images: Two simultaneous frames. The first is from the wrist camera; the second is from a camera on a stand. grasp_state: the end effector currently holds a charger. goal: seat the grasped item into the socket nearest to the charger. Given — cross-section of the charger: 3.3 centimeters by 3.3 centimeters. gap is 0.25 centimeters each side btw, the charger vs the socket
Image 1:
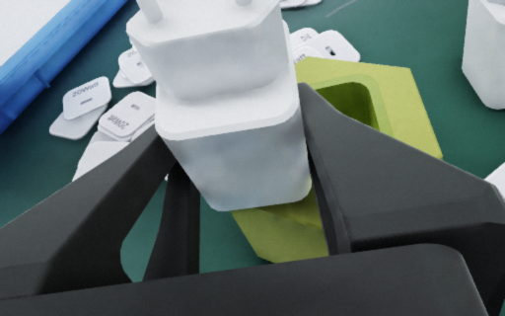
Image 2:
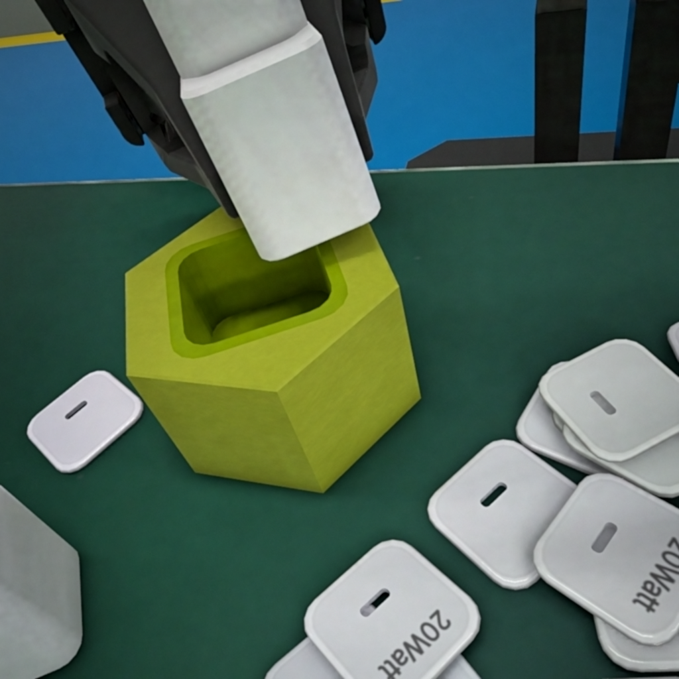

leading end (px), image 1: (255, 159)
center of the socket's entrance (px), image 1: (318, 128)
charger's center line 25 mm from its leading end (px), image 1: (239, 116)
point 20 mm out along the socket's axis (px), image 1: (306, 84)
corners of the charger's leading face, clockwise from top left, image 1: (205, 125), (301, 109), (314, 200), (206, 214)
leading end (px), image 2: (313, 215)
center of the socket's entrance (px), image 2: (250, 278)
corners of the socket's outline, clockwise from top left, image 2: (176, 257), (306, 214), (337, 302), (185, 352)
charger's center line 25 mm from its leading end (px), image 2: (277, 128)
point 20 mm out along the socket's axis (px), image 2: (225, 216)
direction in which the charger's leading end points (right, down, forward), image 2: [0.33, 0.74, 0.59]
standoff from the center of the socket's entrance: 4.1 mm
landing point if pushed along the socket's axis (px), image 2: (317, 227)
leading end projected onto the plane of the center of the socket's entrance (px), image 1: (259, 167)
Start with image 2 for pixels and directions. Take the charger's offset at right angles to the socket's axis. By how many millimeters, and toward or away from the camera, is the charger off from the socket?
11.0 mm away from the camera.
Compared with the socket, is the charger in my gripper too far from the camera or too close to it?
It's too far from the camera.
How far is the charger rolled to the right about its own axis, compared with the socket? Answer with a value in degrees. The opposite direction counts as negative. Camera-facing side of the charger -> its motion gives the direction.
0.7
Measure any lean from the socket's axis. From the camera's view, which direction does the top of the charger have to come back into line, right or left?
Right
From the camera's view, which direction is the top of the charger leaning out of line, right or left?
Left
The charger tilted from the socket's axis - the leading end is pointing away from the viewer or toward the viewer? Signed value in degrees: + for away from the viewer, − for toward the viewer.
-10.3
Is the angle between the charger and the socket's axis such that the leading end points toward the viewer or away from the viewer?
toward
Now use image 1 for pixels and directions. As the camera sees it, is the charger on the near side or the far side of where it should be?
the near side
